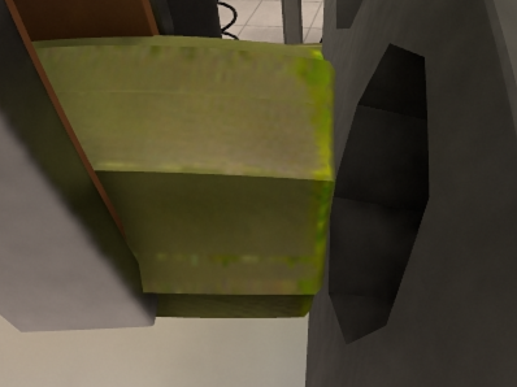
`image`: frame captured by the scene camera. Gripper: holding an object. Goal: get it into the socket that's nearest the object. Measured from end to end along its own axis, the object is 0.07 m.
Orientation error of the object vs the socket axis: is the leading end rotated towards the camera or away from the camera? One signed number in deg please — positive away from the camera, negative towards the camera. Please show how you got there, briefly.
Leading end at (318, 181)
30 mm back along its center line: (116, 172)
If it were straight, that would be at (113, 151)
The difference has a component of 3.5 px away from the camera
At about 1.33 px/mm, that's 3.5 / 1.33 = 2.6 mm
Its back end leans asin(2.6 / 30) = 5° that way, so its leading end points towards the camera
Answer: -5

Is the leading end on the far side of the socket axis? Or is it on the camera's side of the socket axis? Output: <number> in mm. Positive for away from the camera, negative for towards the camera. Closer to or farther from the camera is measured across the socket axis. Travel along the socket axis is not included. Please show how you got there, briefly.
Leading end at (318, 181), socket at (367, 190)
Gap along the axis ≈ 7.7 mm
Pushed straight in, it lands at (367, 190)
Its miss has a component of 0.1 px towards the camera
Scale that way ≈ 1.96 px/mm
Offset = 0.1 / 1.96 = 0.1 mm
Answer: -0.1

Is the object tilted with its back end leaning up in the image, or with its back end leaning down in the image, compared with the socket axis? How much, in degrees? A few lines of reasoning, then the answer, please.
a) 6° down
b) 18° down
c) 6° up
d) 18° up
Leading end at (318, 181)
30 mm back along its center line: (116, 172)
If it were straight, that would be at (113, 151)
The difference has a component of 20.8 px down in the image
At about 6.86 px/mm, that's 20.8 / 6.86 = 3.0 mm
Its back end leans asin(3.0 / 30) = 6° that way, so its leading end points up in the image
Answer: a
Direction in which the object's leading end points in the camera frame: [0.99, 0.05, 0.10]
